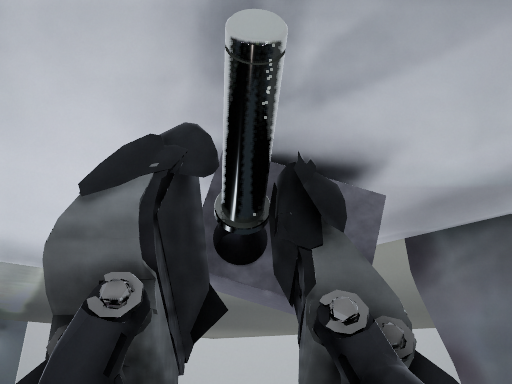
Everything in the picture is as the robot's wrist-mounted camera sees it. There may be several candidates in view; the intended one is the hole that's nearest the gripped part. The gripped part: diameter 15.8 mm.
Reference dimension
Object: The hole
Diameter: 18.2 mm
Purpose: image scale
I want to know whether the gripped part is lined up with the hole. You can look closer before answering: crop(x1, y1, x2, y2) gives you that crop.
crop(150, 50, 430, 330)
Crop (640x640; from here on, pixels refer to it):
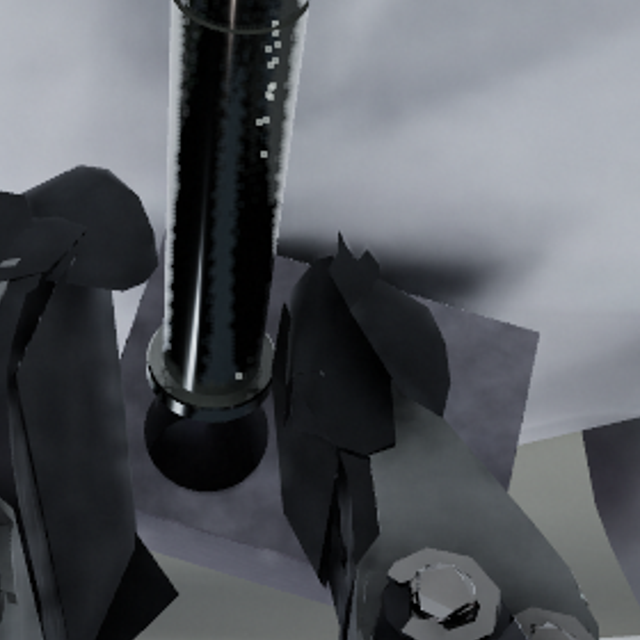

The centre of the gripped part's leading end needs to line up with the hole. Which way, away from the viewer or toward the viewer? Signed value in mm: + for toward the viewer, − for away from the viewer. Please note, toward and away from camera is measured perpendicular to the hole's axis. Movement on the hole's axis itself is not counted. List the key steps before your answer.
Leading end at [211, 371], hole at [206, 430]
Gap along the axis ≈ 27.4 mm
Pushed straight in, it lands at [203, 429]
Its miss has a component of 0.2 px away from the viewer
Scale that way ≈ 6.62 px/mm
Offset = 0.2 / 6.62 = 0.0 mm
Final answer: 0.0

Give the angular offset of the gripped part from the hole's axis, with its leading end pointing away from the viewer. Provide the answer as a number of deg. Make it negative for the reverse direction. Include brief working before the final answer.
If it were straight, the gripped part would be seen about 18° from end-on
It's seen about 37° from end-on
Its back end leans 37 - 18 = 19° away from the viewer, so its leading end points toward the viewer
Final answer: -19

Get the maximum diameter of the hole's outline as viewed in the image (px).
124 px

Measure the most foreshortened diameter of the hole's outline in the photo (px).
120 px

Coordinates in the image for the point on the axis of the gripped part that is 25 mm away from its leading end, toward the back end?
[222, 227]

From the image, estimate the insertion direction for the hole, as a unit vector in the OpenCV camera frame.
[-0.07, 0.35, 0.93]

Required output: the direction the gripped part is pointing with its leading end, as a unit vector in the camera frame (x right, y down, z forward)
[-0.07, 0.64, 0.77]

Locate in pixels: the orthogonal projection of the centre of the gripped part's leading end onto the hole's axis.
[215, 372]

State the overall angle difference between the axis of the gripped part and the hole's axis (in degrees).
19°
